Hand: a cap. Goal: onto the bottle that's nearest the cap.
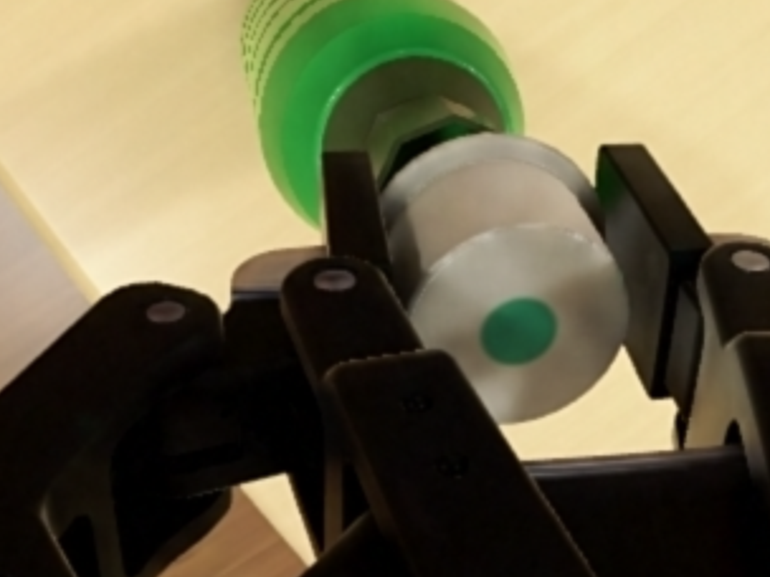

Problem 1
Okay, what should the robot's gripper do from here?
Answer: Swing the cap's back end 2° to the right and 9° toward the top of the picture, pivoting on its leading end. Move the cap 4.0 mm to the right and 3.1 mm toward the bottom of the picture. Then slide it straight on.
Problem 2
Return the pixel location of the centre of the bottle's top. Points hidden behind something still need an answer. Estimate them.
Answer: x=450, y=194
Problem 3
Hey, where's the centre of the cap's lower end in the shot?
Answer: x=483, y=247
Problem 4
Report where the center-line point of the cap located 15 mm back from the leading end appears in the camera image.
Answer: x=505, y=298
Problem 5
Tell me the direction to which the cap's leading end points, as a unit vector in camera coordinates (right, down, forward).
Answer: [-0.06, -0.34, 0.94]
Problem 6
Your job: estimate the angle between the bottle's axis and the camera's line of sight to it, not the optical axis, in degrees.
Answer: 20
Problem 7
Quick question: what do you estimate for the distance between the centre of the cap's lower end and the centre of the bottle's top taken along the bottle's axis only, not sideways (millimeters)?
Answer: 39.6
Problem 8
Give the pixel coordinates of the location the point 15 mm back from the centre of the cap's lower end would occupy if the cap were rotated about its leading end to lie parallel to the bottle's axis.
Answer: x=511, y=282
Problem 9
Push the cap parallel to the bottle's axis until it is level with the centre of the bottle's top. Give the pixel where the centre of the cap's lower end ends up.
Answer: x=429, y=177
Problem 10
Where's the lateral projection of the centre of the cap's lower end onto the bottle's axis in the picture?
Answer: x=509, y=266
